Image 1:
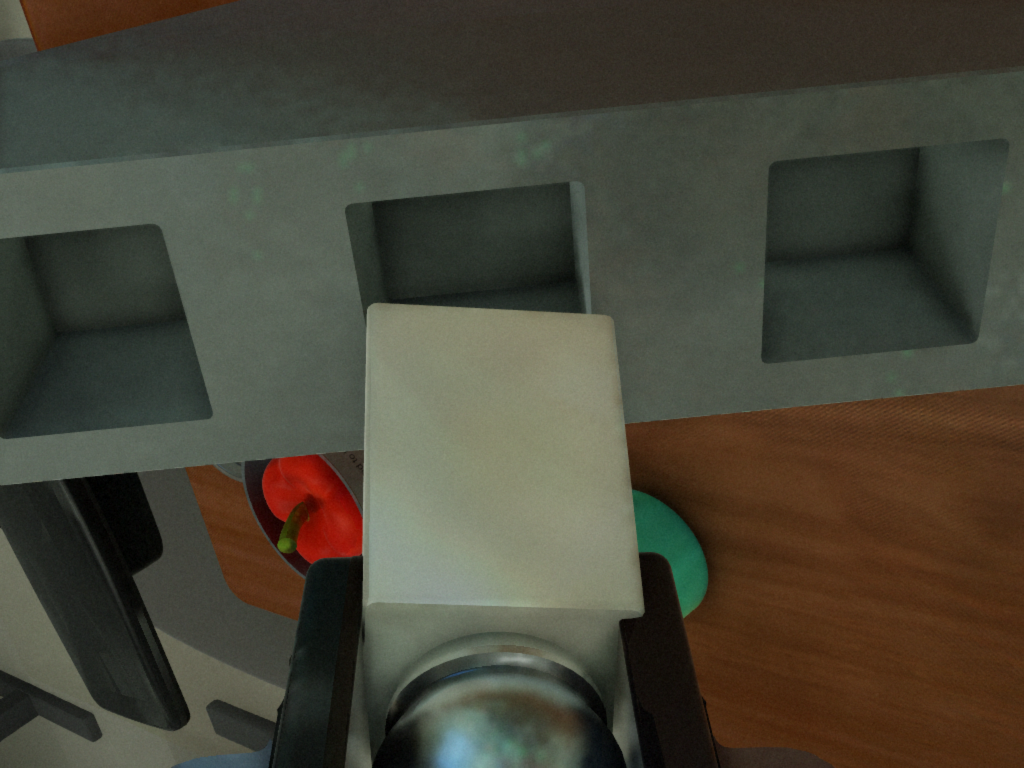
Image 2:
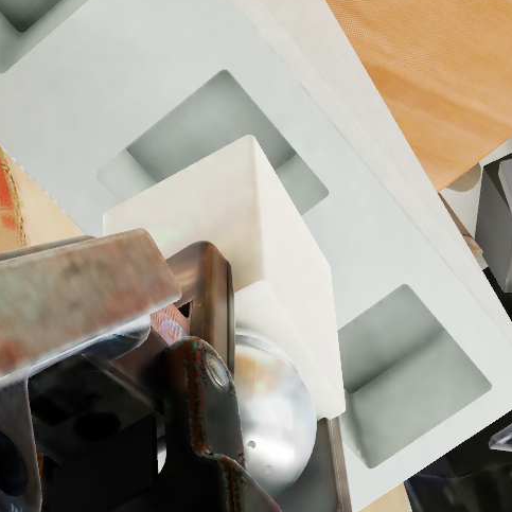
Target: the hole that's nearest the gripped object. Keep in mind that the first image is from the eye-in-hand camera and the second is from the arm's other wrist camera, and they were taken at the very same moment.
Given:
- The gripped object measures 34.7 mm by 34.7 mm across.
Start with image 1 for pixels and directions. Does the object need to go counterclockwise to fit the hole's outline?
Yes
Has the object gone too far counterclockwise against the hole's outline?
No
